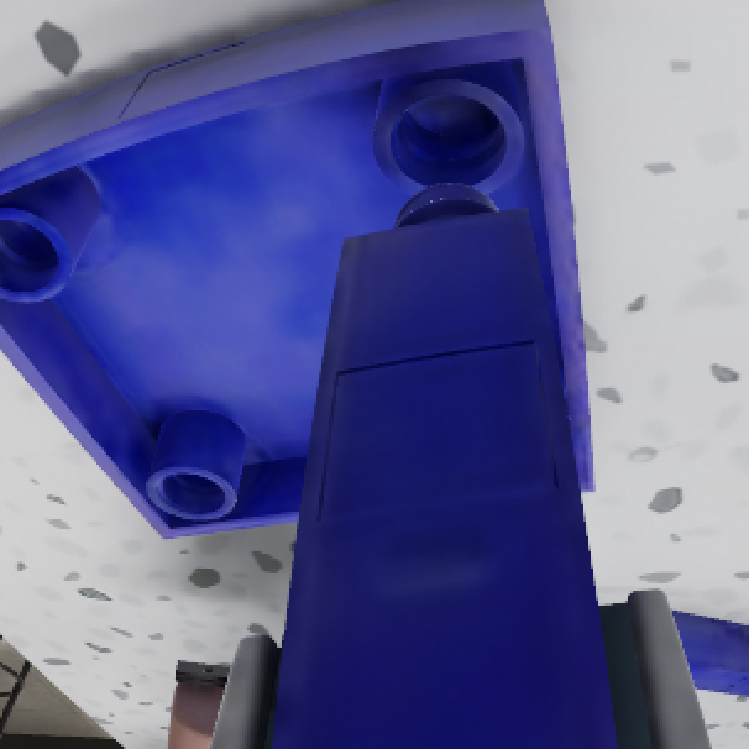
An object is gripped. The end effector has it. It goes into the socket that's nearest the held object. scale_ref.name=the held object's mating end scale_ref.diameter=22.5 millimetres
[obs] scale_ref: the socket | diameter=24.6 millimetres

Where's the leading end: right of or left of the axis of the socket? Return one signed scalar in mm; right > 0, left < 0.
1
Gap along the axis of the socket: 28 mm
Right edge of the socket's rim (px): [507, 145]
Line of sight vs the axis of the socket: 30 degrees
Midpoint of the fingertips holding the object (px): [462, 682]
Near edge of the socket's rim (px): [449, 94]
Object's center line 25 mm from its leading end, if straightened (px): [447, 309]
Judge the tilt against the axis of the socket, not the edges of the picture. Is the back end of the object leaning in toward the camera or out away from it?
toward
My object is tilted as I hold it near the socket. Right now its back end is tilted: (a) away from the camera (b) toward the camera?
b
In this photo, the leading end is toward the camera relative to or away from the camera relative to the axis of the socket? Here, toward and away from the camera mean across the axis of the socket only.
Away
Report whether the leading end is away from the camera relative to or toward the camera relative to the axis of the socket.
Away
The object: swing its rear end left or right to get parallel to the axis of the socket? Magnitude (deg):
1 degree left
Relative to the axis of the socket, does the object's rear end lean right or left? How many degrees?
1 degree right
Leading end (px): [449, 227]
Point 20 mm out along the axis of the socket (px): [446, 191]
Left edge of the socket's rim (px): [389, 143]
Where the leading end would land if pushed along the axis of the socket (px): [450, 157]
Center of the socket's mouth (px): [448, 143]
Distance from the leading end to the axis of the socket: 4 mm
